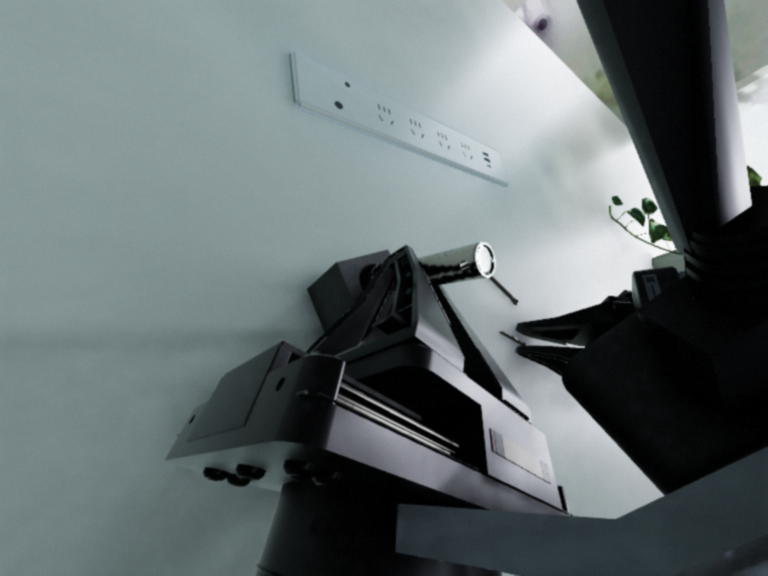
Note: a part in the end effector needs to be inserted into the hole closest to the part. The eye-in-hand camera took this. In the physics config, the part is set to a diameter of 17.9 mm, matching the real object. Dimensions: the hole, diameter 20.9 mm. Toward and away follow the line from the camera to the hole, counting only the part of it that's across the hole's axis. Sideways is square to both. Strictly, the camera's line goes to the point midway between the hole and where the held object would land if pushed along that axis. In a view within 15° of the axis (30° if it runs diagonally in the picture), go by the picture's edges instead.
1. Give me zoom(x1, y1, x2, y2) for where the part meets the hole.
zoom(340, 170, 520, 350)
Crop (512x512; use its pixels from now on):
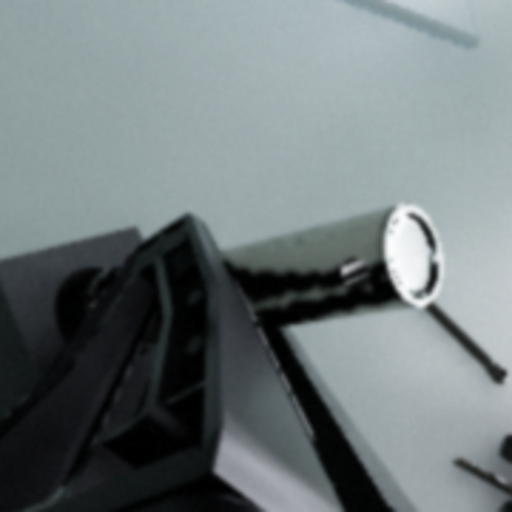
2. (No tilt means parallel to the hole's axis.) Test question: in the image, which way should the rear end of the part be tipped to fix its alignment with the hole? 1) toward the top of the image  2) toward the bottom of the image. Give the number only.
1
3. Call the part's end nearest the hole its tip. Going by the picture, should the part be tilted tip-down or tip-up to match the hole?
tip-down
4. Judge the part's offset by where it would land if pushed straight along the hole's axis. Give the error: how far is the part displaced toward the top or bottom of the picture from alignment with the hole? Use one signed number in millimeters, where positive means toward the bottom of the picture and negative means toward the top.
+1.3 mm
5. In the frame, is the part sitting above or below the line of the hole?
Below
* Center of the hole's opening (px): (102, 316)
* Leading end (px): (119, 313)
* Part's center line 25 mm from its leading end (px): (209, 295)
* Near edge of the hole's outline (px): (64, 339)
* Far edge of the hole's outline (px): (136, 295)
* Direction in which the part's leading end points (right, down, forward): [-0.62, 0.10, 0.78]
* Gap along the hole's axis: 2.8 mm
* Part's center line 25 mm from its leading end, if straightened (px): (198, 265)
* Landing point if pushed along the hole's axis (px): (111, 318)
